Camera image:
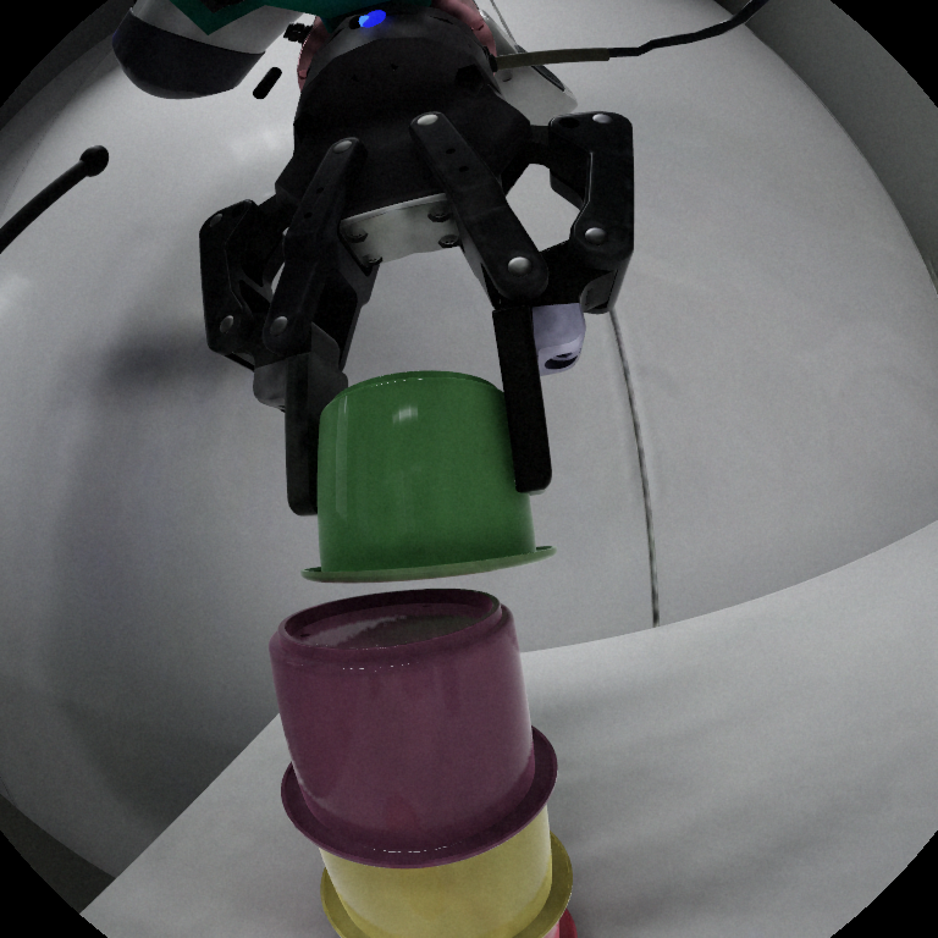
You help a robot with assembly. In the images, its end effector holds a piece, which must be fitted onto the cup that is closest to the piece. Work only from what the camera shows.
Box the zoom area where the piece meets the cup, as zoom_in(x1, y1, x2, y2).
zoom_in(180, 350, 620, 790)
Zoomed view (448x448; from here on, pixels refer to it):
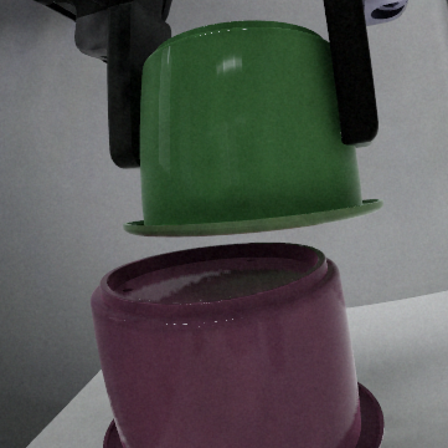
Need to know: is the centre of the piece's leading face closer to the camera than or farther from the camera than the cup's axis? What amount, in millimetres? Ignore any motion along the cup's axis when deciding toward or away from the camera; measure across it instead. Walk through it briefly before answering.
Bottom at [254, 223], cup at [212, 266]
Gap along the axis ≈ 5.7 mm
Pushed straight on, it lands at [257, 249]
Its miss has a component of 11.4 px farther from the camera
Scale that way ≈ 1.09 px/mm
Offset = 11.4 / 1.09 = 10.5 mm
Answer: 10.5 mm farther
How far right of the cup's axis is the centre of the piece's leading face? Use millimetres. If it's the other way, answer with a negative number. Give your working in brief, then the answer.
Bottom at [254, 223], cup at [212, 266]
Gap along the axis ≈ 5.7 mm
Pushed straight on, it lands at [257, 249]
Its miss has a component of 47.3 px right
Scale that way ≈ 4.97 px/mm
Offset = 47.3 / 4.97 = 9.5 mm
Answer: 9.5
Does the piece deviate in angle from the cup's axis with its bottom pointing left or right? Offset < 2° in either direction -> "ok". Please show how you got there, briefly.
Bottom at [254, 223]
30 mm back along its center line: [242, 85]
If it were straight, that would be at [239, 83]
The difference has a component of 3.4 px right
At about 4.56 px/mm, that's 3.4 / 4.56 = 0.7 mm
Its back end leans asin(0.7 / 30) = 1° that way, so its bottom points left
Answer: ok
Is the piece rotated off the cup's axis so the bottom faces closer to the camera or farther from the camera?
closer
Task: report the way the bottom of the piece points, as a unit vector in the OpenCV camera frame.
[0.10, 0.98, -0.18]
